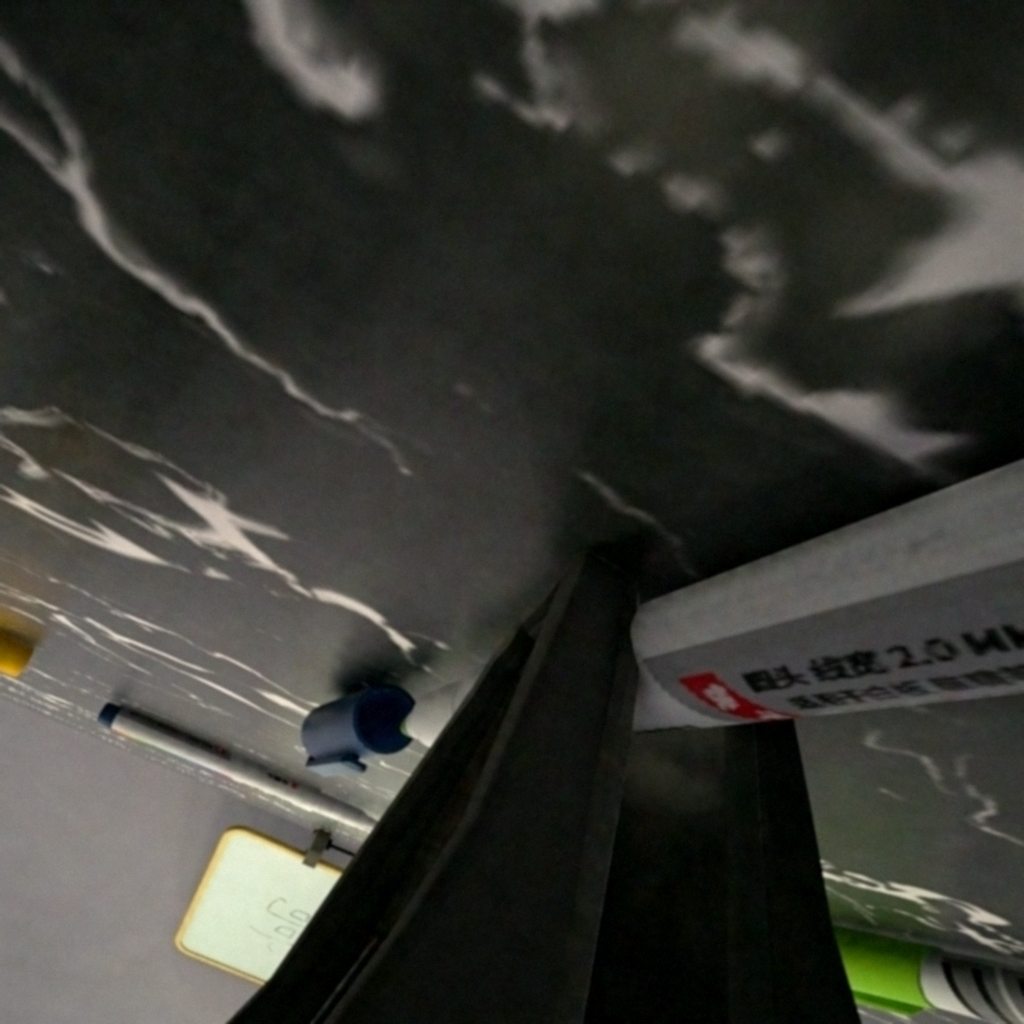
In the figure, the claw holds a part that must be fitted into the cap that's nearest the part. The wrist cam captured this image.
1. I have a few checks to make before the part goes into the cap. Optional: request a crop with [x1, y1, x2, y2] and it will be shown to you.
[340, 680, 470, 810]
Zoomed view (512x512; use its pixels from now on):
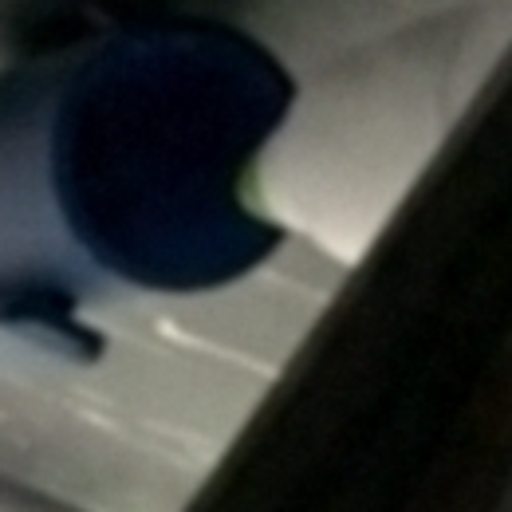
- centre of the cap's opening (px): [185, 153]
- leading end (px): [253, 188]
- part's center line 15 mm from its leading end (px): [373, 159]
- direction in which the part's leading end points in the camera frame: [-0.39, 0.29, 0.87]
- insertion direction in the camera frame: [-0.40, 0.28, 0.87]
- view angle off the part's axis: 16.5°
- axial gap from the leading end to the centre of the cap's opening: 0.2 cm
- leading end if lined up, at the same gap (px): [200, 149]
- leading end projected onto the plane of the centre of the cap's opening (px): [237, 191]
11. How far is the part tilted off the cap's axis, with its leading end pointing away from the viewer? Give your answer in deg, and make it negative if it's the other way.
+0.6
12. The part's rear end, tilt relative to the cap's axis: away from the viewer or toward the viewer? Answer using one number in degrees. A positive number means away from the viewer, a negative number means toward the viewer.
-0.6
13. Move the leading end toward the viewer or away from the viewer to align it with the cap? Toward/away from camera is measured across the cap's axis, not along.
toward
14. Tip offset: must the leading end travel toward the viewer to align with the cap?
yes
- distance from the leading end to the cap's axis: 0.3 cm
